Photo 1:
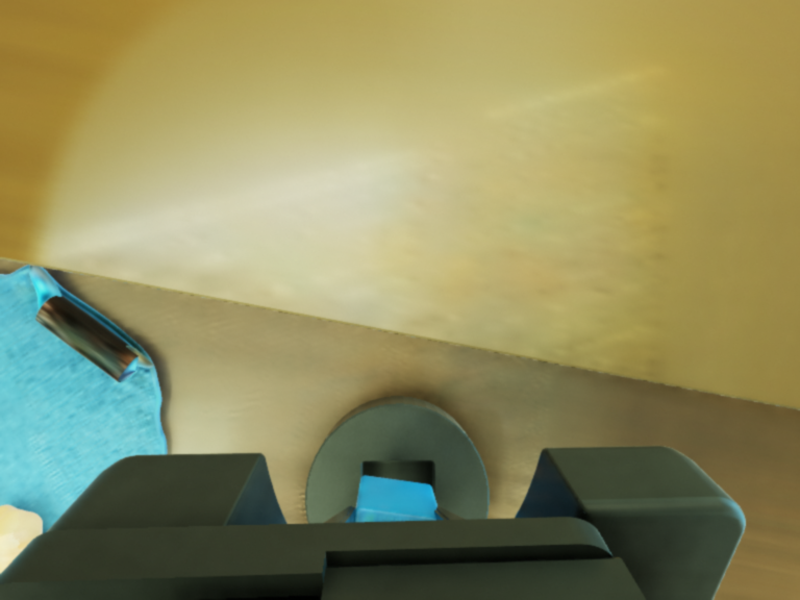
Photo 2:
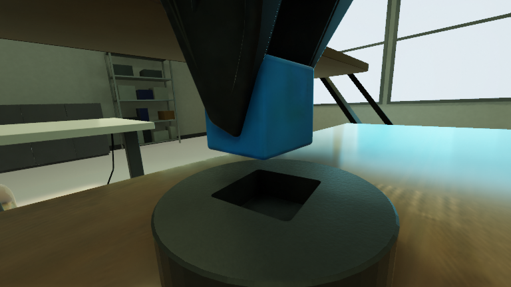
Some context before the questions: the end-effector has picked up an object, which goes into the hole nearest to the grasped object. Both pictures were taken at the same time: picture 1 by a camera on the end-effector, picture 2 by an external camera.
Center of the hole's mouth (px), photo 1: (397, 497)
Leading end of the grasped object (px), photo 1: (391, 514)
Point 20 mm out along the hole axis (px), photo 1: (398, 520)
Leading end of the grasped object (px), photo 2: (260, 146)
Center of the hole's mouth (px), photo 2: (269, 187)
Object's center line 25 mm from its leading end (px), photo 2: (258, 78)
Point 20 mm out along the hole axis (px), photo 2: (267, 139)
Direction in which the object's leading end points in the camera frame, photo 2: [0.03, 0.98, 0.19]
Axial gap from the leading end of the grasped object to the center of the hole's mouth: 17.6 mm
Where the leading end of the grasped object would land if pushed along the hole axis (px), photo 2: (262, 189)
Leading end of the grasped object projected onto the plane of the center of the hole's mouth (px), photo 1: (391, 494)

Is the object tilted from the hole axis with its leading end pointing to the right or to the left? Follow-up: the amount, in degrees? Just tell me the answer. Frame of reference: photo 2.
Left, 0.3°

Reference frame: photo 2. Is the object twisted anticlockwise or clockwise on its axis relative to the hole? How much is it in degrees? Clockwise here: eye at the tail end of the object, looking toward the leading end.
Clockwise, 8.5°

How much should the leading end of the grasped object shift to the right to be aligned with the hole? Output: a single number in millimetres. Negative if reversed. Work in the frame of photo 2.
2.7

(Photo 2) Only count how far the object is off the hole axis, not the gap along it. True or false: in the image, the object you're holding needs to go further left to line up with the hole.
False

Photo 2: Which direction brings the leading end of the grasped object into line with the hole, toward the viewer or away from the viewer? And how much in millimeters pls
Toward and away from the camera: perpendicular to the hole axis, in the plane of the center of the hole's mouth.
Away, 1.6 mm

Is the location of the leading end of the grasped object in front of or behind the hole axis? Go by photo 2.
In front
